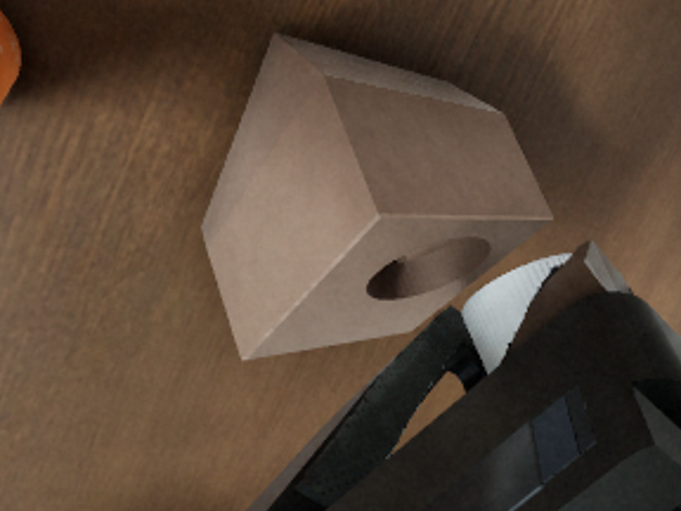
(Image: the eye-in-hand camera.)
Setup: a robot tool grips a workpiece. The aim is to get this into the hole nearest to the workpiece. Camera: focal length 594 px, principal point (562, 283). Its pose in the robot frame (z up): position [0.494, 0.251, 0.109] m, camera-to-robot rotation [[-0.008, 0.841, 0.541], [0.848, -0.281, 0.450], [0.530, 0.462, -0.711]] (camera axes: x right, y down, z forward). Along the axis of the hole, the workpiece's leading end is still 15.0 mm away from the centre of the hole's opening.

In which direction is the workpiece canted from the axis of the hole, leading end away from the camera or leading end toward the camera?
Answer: Away
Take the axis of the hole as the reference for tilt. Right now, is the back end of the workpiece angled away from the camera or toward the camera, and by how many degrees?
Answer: Toward the camera, 2 degrees
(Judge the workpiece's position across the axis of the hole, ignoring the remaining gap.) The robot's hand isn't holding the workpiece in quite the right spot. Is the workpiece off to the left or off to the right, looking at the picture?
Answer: It's off to the right.
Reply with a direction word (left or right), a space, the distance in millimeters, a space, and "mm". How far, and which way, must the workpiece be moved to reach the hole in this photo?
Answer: left 18.1 mm
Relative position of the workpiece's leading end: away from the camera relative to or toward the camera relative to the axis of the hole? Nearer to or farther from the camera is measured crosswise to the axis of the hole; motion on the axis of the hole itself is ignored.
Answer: Toward
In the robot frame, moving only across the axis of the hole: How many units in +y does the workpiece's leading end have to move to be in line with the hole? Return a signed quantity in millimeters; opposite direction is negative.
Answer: -14.7
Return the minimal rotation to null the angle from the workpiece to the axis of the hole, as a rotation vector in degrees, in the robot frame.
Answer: [0, 2, 0]
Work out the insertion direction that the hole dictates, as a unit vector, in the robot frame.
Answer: [-0.61, 0.00, -0.79]
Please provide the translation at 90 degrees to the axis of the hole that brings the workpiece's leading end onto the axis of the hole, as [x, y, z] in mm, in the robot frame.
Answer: [10.1, -14.7, -7.9]
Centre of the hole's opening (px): (430, 270)
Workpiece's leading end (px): (524, 288)
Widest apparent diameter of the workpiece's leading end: 134 px
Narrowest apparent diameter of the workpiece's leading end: 39 px
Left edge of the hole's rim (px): (368, 295)
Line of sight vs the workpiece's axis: 73 degrees
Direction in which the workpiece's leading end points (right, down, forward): [-0.42, -0.87, 0.27]
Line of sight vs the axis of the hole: 70 degrees
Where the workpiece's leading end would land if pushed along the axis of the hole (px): (498, 231)
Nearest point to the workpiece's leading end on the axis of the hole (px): (453, 326)
